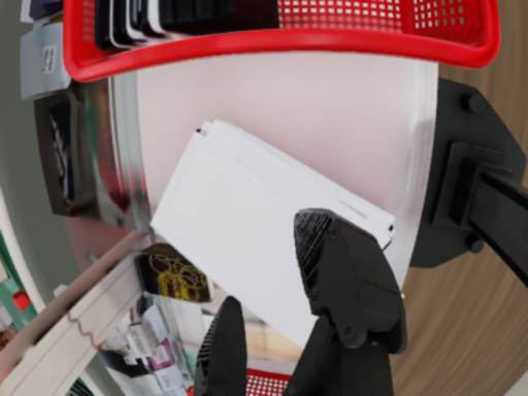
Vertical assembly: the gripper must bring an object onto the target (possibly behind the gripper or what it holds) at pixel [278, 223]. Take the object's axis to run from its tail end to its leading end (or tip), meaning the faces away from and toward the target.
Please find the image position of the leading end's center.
[264, 260]
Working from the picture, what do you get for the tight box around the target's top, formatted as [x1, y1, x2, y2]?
[170, 119, 392, 303]
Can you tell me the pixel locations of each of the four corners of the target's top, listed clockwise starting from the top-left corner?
[214, 119], [392, 239], [328, 303], [170, 205]
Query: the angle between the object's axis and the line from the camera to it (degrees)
35
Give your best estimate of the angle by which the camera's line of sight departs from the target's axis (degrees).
27
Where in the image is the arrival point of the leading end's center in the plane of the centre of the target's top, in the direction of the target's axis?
[273, 228]
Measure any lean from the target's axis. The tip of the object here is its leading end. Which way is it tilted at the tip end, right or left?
right
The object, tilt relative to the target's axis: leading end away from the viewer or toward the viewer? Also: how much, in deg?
2° away
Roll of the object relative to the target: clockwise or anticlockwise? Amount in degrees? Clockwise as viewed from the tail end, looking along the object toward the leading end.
1° clockwise
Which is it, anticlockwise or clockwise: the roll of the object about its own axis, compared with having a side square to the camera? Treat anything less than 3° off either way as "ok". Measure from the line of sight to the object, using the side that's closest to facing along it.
Clockwise
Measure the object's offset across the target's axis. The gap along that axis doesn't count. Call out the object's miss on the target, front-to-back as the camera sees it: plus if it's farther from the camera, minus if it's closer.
+5.5 mm
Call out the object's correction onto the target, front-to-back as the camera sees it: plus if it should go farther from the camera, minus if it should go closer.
-5.5 mm
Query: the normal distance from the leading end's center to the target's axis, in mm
6.2
